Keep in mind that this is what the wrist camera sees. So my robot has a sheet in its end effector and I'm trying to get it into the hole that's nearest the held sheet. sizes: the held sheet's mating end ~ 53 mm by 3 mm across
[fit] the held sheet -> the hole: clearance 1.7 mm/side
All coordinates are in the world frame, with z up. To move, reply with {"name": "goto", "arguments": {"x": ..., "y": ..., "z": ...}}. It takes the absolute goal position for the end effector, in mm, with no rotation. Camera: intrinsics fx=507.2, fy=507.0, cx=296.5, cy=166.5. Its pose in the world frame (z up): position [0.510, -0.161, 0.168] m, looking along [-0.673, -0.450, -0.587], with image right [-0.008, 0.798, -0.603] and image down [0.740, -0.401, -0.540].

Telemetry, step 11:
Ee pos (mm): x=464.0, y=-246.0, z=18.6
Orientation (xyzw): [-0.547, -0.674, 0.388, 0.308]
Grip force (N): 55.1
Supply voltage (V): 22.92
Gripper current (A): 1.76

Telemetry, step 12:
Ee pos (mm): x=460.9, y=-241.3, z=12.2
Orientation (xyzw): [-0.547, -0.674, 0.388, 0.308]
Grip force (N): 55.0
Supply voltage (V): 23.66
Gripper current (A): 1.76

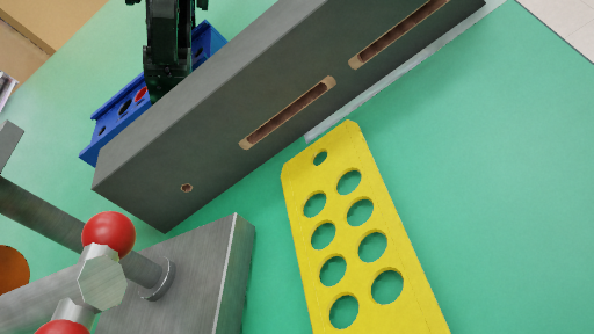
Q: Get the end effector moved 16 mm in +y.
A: {"name": "goto", "arguments": {"x": 460.9, "y": -225.3, "z": 12.2}}
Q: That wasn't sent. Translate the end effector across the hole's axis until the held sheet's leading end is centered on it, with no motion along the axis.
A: {"name": "goto", "arguments": {"x": 462.0, "y": -246.5, "z": 28.6}}
